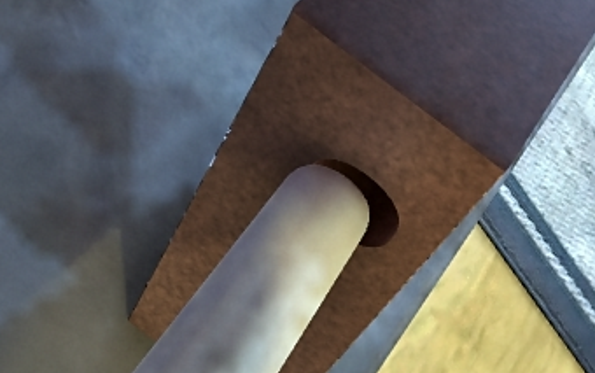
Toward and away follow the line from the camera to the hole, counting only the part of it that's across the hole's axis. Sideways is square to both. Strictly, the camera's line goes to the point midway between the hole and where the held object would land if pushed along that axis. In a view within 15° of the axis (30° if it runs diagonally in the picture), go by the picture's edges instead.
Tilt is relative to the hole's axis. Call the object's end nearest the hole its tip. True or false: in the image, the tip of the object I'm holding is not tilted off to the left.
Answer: False
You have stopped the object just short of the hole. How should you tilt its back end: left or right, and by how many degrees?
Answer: Left, 3°
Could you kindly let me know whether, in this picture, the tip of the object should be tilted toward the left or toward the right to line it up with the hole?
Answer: The tip should be tilted toward the right.
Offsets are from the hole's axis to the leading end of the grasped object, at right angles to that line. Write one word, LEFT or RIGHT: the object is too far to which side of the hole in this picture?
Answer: LEFT
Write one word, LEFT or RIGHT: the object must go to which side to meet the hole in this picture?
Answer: RIGHT
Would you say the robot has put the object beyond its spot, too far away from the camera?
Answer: No
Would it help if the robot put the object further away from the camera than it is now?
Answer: Yes
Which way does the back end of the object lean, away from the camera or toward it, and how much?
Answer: Toward the camera, 9 degrees.
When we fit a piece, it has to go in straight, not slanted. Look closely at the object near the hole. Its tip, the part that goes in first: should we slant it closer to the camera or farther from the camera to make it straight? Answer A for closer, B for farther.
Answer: A
